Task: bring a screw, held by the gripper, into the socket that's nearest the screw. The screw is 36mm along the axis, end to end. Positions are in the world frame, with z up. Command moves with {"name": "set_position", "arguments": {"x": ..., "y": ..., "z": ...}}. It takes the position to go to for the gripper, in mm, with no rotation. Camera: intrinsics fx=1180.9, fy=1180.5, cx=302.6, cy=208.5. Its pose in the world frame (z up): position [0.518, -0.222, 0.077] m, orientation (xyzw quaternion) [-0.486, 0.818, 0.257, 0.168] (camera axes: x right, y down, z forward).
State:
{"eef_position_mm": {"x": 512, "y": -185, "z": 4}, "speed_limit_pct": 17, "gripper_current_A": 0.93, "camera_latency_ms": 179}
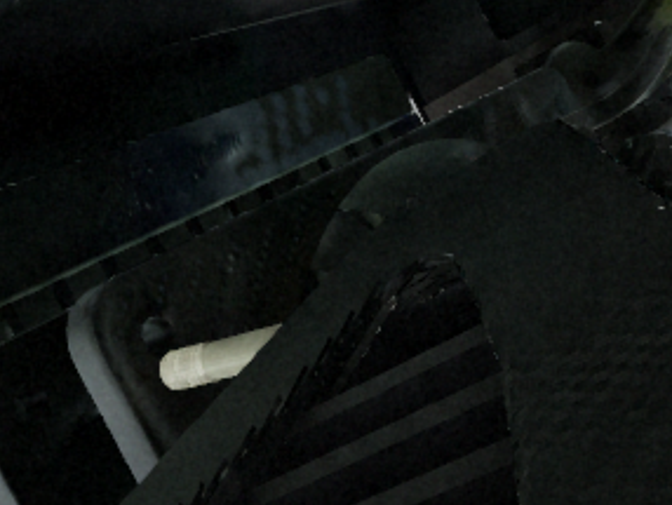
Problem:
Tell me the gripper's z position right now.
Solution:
4
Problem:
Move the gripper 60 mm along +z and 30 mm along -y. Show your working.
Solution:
Now at {"x": 512, "y": -185, "z": 4}
Move by {"x": 0, "y": -30, "z": 60}
x: 512 + 0 = 512
y: -185 - 30 = -215
z: 4 + 60 = 64
Final answer: {"name": "set_position", "arguments": {"x": 512, "y": -215, "z": 64}}
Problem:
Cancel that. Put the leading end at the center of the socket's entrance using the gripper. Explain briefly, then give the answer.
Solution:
Now at {"x": 512, "y": -185, "z": 4}
Move by {"x": 3, "y": 3, "z": -3}
x: 512 + 3 = 515
y: -185 + 3 = -182
z: 4 - 3 = 1
Final answer: {"name": "set_position", "arguments": {"x": 515, "y": -182, "z": 1}}
